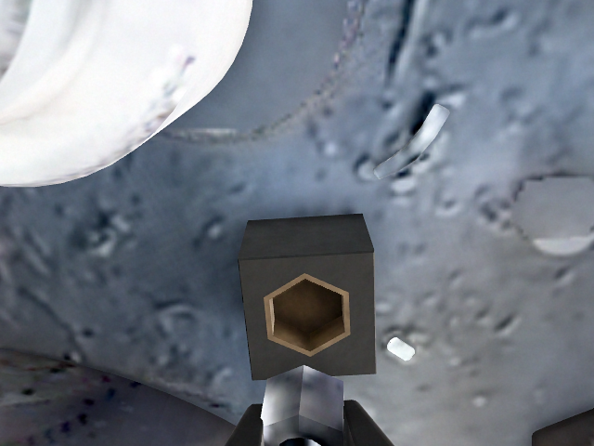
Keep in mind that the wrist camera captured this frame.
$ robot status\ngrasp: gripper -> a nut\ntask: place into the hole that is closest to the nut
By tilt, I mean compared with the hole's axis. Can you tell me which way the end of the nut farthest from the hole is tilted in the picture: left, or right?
Left
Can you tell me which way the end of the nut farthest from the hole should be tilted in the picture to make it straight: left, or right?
Right
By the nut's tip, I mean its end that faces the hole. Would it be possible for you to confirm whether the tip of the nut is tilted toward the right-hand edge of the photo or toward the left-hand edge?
It is tilted toward the right-hand edge.
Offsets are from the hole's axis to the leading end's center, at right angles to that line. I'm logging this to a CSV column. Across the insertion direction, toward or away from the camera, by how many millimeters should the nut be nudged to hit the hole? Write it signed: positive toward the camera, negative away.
8.0
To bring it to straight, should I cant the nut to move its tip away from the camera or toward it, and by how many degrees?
Tip away from the camera, 13°
